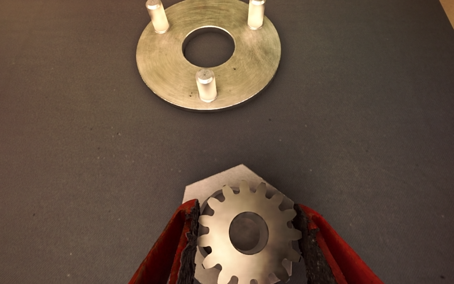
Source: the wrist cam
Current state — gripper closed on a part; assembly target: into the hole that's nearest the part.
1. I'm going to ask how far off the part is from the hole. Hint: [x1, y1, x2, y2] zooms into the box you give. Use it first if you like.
[170, 124, 330, 284]
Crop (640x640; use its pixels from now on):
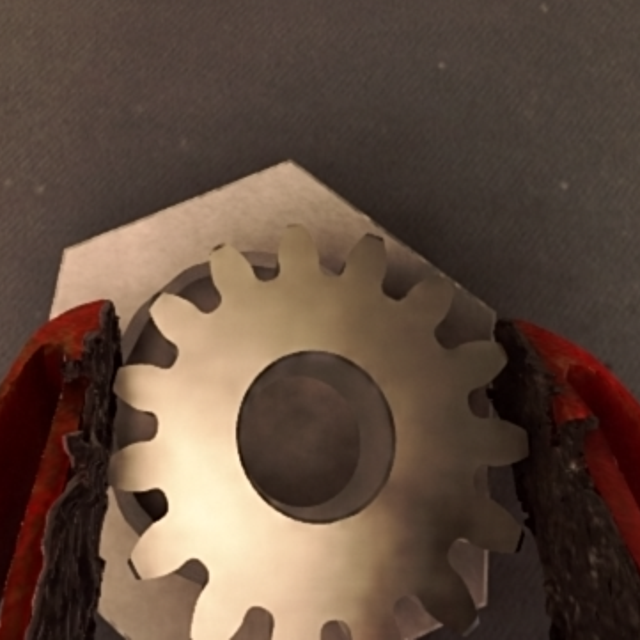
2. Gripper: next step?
Swing the part's back end 4 degrees down in the image, pivoting on its leading end. Move the part 4.9 mm left and 2.8 mm up in the image. Then push it straight in.
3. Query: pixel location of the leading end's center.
[300, 439]
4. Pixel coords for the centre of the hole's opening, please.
[259, 414]
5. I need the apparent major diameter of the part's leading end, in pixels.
369 px
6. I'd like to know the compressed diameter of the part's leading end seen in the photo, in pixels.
333 px
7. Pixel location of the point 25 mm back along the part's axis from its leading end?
[315, 433]
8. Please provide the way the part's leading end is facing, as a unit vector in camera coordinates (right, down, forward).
[0.02, 0.42, 0.91]
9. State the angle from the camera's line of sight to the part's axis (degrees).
4 degrees
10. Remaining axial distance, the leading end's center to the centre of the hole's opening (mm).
Hard to tell from nearly end-on: roughly 3 to 17 mm. A side view would help.
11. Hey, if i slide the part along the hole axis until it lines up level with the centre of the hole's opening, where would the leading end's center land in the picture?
[297, 436]
